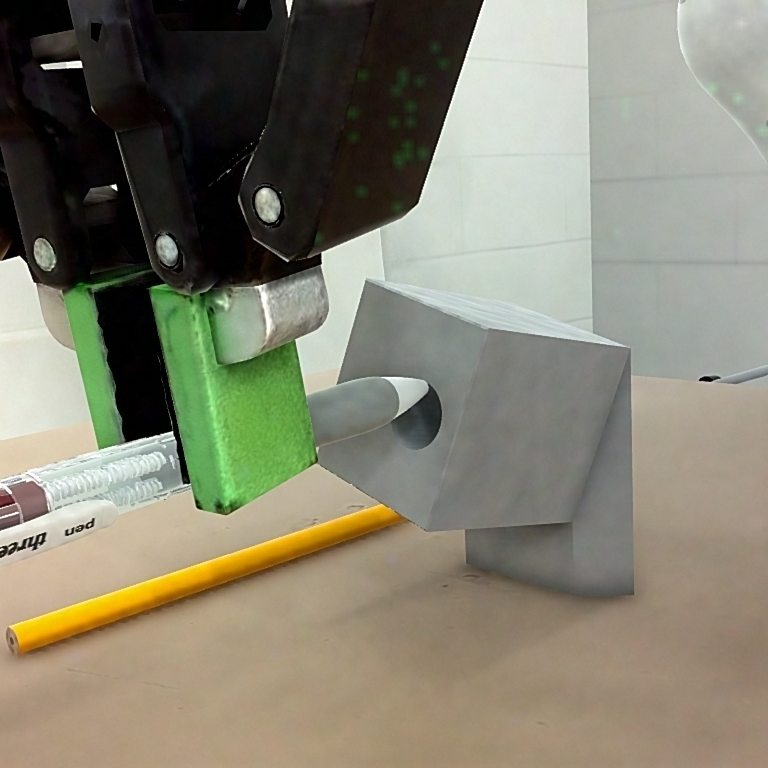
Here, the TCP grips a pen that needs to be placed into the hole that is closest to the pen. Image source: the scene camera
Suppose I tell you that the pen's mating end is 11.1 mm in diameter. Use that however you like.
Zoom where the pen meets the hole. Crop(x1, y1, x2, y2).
crop(250, 330, 500, 580)
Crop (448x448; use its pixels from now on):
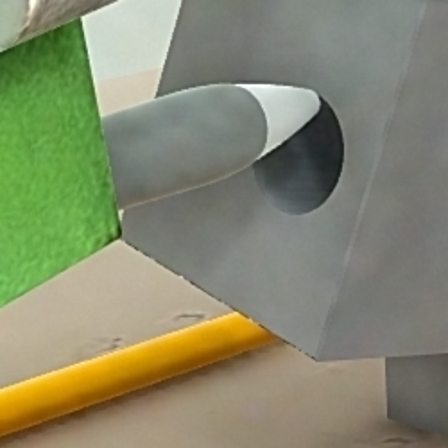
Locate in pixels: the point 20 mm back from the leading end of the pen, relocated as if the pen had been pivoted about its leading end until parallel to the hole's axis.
(194, 93)
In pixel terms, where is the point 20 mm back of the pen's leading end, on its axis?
(214, 131)
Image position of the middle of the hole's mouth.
(296, 151)
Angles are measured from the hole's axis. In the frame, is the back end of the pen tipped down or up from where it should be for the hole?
down
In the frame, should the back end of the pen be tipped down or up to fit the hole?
up
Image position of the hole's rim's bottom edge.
(293, 214)
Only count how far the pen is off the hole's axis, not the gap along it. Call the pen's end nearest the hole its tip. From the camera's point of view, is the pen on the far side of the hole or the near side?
The near side
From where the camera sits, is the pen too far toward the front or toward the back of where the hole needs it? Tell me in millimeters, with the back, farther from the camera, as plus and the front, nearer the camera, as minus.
-3.9 mm
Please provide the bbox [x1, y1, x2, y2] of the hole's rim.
[251, 89, 343, 214]
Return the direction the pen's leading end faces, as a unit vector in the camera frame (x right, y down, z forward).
[0.58, -0.17, 0.79]
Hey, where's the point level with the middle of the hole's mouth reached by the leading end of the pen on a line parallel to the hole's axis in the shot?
(322, 103)
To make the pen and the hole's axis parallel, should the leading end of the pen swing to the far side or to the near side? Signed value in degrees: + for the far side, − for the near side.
-9
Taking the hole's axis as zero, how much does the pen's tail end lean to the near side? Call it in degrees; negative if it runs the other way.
9
